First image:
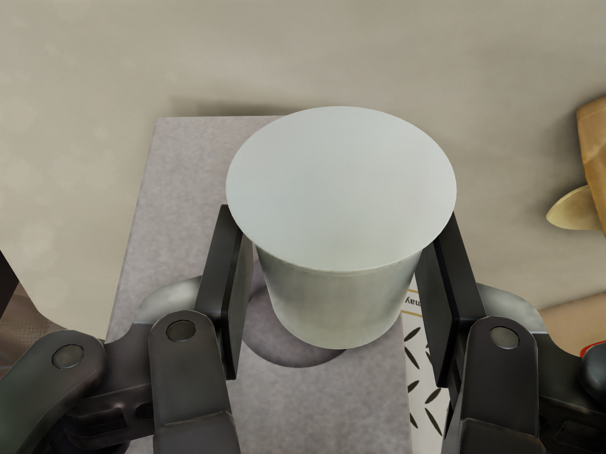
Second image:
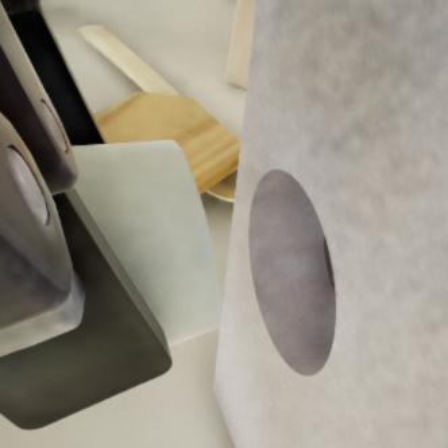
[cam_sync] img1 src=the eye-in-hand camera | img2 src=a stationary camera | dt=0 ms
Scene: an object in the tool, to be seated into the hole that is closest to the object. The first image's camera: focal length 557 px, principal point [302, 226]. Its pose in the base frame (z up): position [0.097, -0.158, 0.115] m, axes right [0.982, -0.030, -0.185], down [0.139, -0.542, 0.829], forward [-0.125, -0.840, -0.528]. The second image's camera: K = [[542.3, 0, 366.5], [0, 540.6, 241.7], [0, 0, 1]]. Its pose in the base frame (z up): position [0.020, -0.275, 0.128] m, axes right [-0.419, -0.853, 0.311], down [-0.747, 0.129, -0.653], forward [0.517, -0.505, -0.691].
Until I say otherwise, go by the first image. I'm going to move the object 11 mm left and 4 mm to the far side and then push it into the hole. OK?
Not yet. Tilt the object's rear end 7 degrees to the near side, pivoting on its leading end. Then make that move, and push it straight in.
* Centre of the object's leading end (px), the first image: [336, 289]
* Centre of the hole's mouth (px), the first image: [299, 302]
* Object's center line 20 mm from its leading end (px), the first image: [337, 246]
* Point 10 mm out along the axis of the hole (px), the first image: [297, 287]
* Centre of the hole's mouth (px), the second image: [285, 273]
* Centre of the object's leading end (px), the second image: [193, 235]
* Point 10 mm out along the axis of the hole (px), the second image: [237, 282]
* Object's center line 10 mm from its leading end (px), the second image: [139, 247]
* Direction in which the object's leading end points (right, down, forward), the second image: [0.88, -0.23, 0.43]
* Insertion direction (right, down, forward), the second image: [0.85, -0.14, 0.51]
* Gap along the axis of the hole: 15 mm
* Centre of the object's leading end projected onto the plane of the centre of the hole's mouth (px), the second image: [267, 226]
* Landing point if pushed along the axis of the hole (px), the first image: [336, 312]

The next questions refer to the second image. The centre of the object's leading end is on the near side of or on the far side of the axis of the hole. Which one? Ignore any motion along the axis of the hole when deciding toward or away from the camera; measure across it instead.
Far side

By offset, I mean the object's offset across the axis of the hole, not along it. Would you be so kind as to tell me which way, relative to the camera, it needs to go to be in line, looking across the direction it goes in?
Toward the camera
